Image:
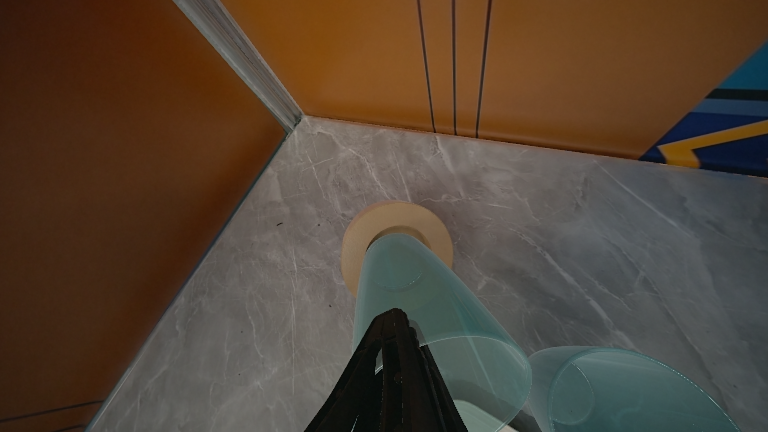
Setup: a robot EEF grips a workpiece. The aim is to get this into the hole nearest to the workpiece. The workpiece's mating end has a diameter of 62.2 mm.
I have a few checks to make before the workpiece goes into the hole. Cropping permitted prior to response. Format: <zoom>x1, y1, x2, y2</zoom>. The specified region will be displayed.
<zoom>290, 170, 490, 370</zoom>
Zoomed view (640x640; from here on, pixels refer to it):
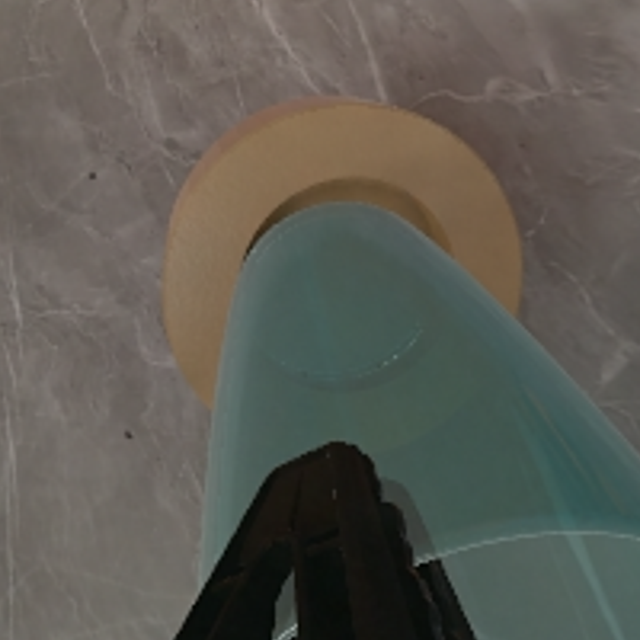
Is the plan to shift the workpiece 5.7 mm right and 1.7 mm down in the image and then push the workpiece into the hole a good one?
Not yet. Tilt the workpiece's tail end 12° up in the image, pivoting on its leading end. Then make that move, and guide it straight in.
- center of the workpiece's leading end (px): [336, 291]
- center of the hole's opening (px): [349, 287]
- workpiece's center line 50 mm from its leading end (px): [379, 415]
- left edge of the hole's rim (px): [238, 292]
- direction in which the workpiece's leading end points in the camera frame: [-0.14, -0.35, 0.93]
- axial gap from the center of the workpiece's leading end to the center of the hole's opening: 8.1 mm
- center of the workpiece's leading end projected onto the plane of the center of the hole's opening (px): [330, 282]
